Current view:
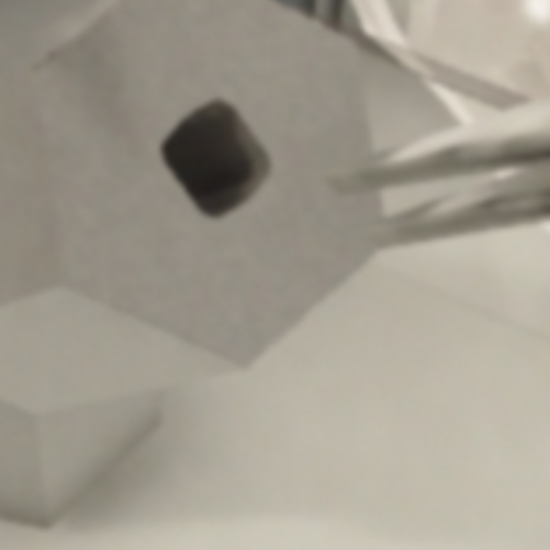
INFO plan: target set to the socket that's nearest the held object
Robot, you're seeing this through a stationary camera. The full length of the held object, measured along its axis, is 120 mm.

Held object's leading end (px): (354, 209)
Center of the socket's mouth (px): (216, 158)
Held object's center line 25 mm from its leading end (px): (549, 158)
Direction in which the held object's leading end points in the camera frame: [-0.44, 0.13, 0.89]
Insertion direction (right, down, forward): [-0.44, 0.15, 0.89]
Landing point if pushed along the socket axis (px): (165, 267)
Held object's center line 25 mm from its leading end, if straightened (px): (547, 149)

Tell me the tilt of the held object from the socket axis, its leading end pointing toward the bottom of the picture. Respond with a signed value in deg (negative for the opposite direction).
-1

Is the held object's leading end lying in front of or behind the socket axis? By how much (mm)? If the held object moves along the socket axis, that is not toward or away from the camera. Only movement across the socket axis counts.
In front, 8 mm

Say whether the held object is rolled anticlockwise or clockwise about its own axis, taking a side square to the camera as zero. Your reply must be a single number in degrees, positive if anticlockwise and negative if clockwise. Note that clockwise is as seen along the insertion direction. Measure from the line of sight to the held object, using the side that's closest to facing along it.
25
